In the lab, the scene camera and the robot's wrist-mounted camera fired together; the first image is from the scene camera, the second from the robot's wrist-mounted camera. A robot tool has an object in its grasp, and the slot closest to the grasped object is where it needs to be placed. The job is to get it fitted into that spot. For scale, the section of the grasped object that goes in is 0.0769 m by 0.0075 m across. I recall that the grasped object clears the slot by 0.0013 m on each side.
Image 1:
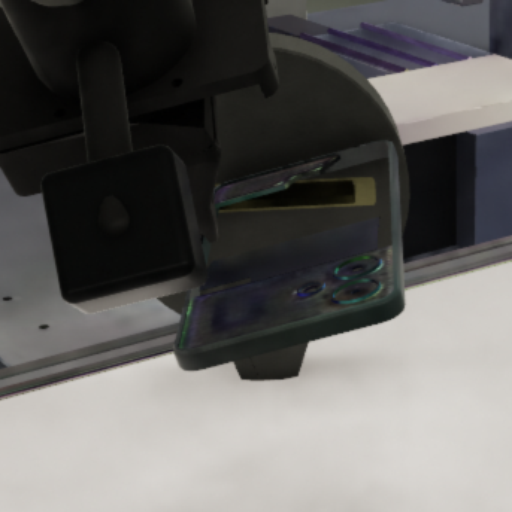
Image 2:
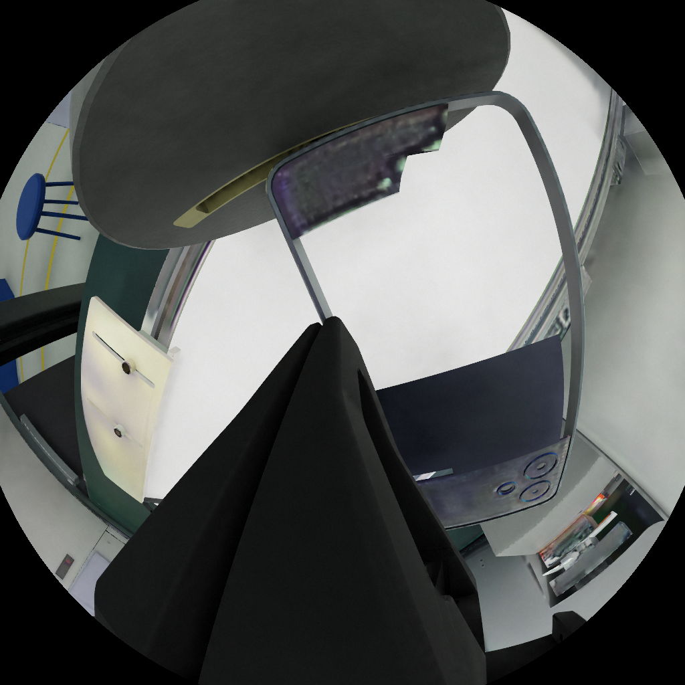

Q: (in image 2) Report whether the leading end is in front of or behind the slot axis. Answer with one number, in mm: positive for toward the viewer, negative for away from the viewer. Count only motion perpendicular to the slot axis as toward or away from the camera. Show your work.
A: Image 2: leading end at (388, 115), slot at (315, 146)
Image 1: leading end at (304, 168), slot at (258, 196)
Let g be the gap along the axis, d the offset away from image 2's camera, and s the offset to the right in image 2
s ≈ 22.2 mm
In image 2 it looks -0.2 mm out along the axis: 0.9 g + 0.43 d - 0.07 s = -0.2
In image 1 it looks -11.4 mm out along the axis: 0.32 g + 0.89 d - 0.33 s = -11.4
Solving: g = 4.5 mm, d = -6.2 mm
=> 6.2
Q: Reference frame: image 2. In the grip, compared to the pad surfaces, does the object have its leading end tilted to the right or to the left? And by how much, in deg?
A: 0°
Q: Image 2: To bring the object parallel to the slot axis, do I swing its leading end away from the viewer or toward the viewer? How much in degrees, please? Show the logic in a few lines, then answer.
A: If it were straight, the object would be seen about 65° from end-on
It's seen about 63° from end-on
Its tail end leans 65 - 63 = 2° toward the viewer, so its leading end points away from the viewer
=> 2° toward
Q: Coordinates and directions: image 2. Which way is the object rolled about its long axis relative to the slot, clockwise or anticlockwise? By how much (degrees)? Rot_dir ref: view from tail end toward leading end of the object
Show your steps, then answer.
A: Across its leading end, its midline runs from (272, 168) to (500, 93)
Matched to the slot, that would run from (261, 159) to (489, 105)
So it's rolled about 14° anticlockwise
=> 14° anticlockwise
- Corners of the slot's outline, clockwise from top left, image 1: (160, 189), (354, 179), (355, 203), (162, 212)
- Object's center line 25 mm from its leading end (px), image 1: (302, 187)
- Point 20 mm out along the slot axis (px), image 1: (258, 212)
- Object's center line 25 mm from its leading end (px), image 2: (429, 196)
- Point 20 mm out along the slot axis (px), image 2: (345, 200)
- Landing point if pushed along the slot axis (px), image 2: (381, 104)
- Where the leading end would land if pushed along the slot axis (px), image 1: (304, 165)
